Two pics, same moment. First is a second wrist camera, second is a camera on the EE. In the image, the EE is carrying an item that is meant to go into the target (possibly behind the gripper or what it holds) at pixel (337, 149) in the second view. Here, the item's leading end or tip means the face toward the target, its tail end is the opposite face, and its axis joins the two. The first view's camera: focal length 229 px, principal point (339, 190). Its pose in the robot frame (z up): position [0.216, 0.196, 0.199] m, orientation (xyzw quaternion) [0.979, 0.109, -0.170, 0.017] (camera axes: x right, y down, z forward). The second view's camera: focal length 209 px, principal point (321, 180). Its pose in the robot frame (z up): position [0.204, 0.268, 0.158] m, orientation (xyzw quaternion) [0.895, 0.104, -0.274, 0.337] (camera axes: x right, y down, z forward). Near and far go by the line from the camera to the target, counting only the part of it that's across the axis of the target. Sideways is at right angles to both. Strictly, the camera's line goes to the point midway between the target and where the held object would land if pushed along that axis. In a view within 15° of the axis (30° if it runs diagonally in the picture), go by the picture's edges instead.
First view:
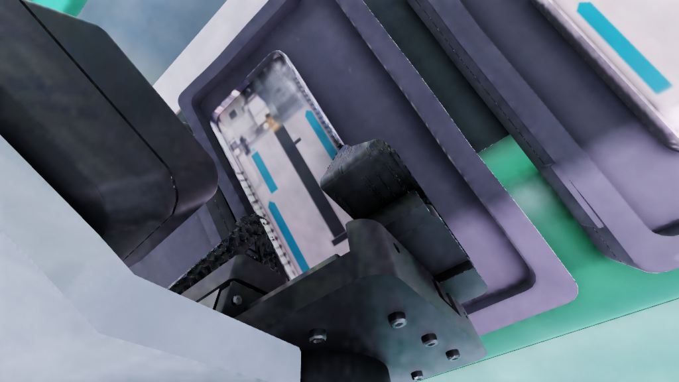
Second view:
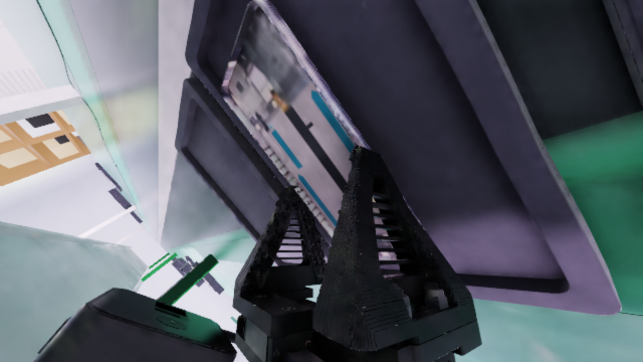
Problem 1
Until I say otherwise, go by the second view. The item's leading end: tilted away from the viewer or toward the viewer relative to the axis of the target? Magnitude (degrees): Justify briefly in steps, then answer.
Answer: Leading end at (322, 162)
10 mm back along its center line: (313, 169)
If it were straight, that would be at (314, 169)
The difference has a component of 0.1 px away from the viewer
At about 0.99 px/mm, that's 0.1 / 0.99 = 0.1 mm
Its tail end leans asin(0.1 / 10) = 1° that way, so its leading end points toward the viewer
=> 1° toward
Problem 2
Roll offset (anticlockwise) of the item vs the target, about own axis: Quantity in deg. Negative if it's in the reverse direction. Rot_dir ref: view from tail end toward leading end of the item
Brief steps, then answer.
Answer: Across its leading end, its midline runs from (241, 50) to (389, 254)
Matched to the target, that would run from (241, 50) to (389, 254)
So it's rolled about 0°
=> 0
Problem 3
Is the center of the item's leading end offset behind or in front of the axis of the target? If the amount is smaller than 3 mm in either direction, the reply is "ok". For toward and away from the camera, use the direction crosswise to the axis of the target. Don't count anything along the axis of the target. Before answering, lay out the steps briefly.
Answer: The second view: leading end at (322, 162), target at (337, 149)
The first view: leading end at (301, 182), target at (319, 167)
Let g be the gap along the axis, d the offset away from the second view's camera, and s the offset downward in the second view
s ≈ -0.3 mm
In the second view it looks 12.7 mm out along the axis: 0.68 g + 0.74 d = 12.7
In the first view it looks 12.0 mm across the axis (down is positive): 0.81 d + 0.59 s = 12.0
Solving: g = 2.3 mm, d = 15.0 mm
=> behind
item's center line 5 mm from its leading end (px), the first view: (297, 182)
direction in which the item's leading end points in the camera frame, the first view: [0.35, 0.00, 0.94]
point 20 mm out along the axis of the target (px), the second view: (319, 165)
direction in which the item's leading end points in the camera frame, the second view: [0.57, -0.55, 0.61]
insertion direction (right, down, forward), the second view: [0.56, -0.55, 0.62]
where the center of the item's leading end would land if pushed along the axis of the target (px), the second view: (324, 160)
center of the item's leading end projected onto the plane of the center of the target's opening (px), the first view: (303, 182)
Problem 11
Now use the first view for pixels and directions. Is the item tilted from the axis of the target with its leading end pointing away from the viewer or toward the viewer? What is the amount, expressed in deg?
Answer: 1° toward
